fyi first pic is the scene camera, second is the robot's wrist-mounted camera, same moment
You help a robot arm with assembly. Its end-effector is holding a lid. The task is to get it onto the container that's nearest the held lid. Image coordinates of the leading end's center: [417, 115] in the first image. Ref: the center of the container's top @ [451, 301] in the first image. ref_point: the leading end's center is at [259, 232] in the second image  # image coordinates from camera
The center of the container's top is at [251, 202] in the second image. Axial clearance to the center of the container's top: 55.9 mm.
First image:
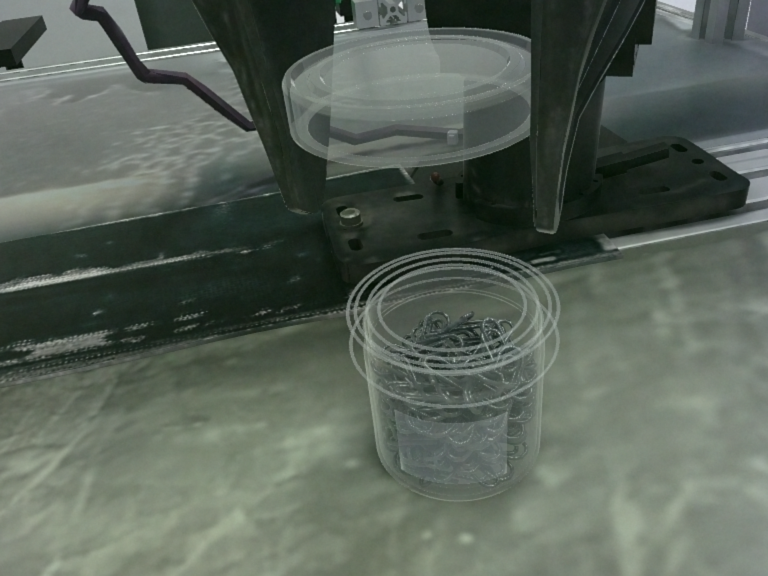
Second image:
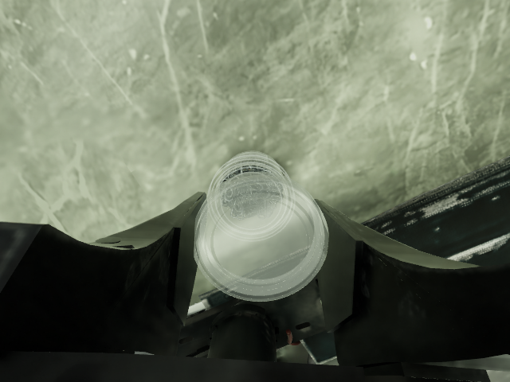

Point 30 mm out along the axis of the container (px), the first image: [446, 205]
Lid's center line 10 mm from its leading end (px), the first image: [414, 71]
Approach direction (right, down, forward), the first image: [0.09, 0.83, 0.55]
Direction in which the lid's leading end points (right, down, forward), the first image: [0.10, 0.82, 0.56]
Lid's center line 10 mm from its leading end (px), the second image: [260, 242]
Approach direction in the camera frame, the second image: [0.00, -0.30, 0.95]
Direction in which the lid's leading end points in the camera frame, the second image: [0.00, -0.30, 0.95]
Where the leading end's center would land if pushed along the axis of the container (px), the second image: [258, 194]
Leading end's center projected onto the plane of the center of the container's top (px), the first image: [430, 311]
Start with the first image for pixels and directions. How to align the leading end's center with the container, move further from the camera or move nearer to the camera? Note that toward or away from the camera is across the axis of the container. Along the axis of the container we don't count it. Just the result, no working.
Further
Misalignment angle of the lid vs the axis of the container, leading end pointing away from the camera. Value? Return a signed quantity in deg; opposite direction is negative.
0
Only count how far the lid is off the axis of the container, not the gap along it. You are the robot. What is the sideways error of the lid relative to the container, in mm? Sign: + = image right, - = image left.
-6 mm
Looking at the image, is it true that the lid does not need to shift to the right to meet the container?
No
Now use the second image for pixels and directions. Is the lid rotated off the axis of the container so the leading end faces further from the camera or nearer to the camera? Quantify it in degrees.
0°
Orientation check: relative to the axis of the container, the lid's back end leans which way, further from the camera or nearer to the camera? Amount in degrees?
0°
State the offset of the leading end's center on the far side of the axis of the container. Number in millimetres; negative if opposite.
-5
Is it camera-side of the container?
Yes.
